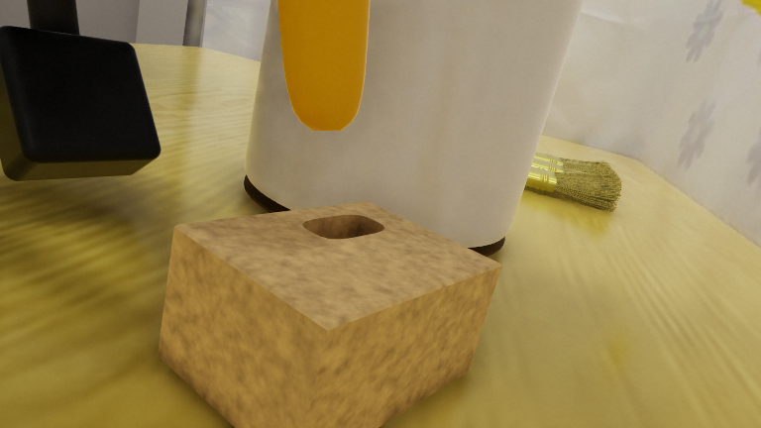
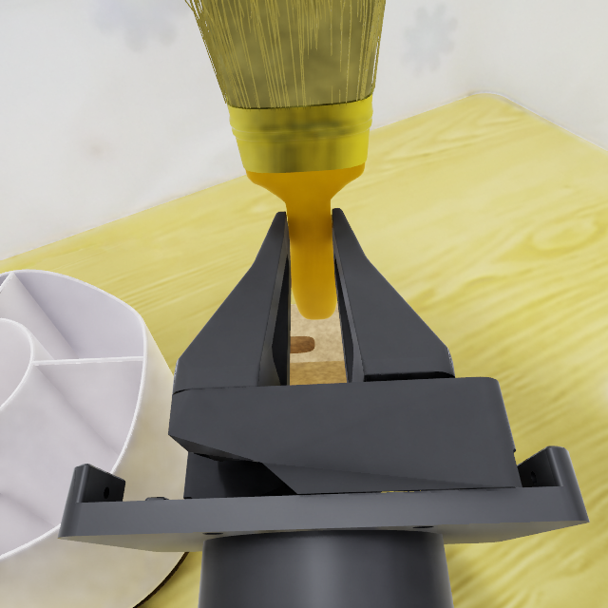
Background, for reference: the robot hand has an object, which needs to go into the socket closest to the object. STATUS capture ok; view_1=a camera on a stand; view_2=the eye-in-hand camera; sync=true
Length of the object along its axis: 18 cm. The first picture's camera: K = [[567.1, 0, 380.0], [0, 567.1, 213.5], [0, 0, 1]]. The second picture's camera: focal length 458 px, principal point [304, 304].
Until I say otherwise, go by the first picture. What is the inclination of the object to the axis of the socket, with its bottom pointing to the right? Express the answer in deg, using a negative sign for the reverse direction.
13

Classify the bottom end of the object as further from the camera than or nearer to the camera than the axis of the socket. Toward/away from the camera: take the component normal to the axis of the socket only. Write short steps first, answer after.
The first picture: bottom at [326, 130], socket at [345, 226]
The second picture: bottom at [317, 315], socket at [295, 344]
Let g be the gap along the axis, d the offset away from the first picture's camera, and s the offset to the right in the first picture
s ≈ -8.3 mm
In the first picture it looks 18.1 mm out along the axis: 0.94 g + 0.33 d + 0.01 s = 18.1
In the second picture it looks 14.0 mm across the axis (right is positive): -0.84 d - 0.54 s = 14.0
Solving: g = 23.3 mm, d = -11.3 mm
Final answer: Nearer

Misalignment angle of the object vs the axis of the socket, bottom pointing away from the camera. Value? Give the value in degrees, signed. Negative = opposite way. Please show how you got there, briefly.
If it were straight, the object would be seen about 80° from end-on
It's seen about 90° from end-on
Its tail end leans 90 - 80 = 10° further from the camera, so its bottom points nearer to the camera
Final answer: -10
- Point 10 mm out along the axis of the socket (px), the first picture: [354, 185]
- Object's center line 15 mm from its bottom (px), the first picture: [325, 54]
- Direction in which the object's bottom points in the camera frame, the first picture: [0.00, 0.99, 0.14]
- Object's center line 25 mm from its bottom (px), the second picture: [315, 294]
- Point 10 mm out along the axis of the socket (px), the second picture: [293, 333]
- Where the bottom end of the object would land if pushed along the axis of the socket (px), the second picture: [319, 342]
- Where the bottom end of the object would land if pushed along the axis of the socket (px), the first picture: [305, 235]
